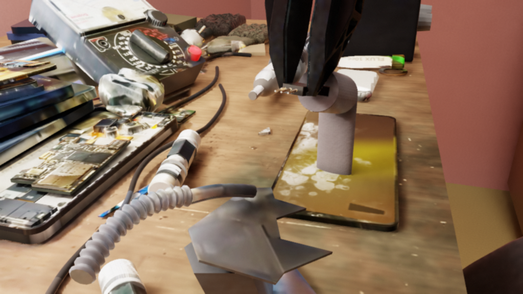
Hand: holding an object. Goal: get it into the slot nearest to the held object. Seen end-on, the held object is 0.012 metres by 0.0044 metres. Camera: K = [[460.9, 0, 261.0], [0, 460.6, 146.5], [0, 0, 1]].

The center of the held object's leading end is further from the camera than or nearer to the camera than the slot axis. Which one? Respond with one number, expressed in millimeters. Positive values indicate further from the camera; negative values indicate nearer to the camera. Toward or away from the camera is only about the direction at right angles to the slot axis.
+3.5
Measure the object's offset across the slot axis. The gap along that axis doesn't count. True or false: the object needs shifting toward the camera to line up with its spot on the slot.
True
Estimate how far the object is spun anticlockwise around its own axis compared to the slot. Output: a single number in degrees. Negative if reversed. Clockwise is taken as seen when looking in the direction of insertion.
-2
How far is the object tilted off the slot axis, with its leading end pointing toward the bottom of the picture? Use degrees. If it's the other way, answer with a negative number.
-6
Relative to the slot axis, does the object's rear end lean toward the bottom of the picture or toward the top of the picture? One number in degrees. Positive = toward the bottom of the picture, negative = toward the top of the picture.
+6
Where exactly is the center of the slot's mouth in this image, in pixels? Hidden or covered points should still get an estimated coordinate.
(317, 89)
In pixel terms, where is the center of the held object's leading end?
(307, 88)
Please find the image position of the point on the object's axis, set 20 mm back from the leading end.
(291, 90)
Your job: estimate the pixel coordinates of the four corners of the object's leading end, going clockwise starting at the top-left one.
(297, 82), (318, 86), (317, 94), (296, 90)
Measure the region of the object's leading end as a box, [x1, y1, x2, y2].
[296, 82, 318, 94]
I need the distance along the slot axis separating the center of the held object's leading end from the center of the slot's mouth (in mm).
5.1
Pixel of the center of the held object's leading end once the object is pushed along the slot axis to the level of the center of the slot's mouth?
(310, 89)
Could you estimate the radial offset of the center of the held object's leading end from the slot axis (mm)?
3.6
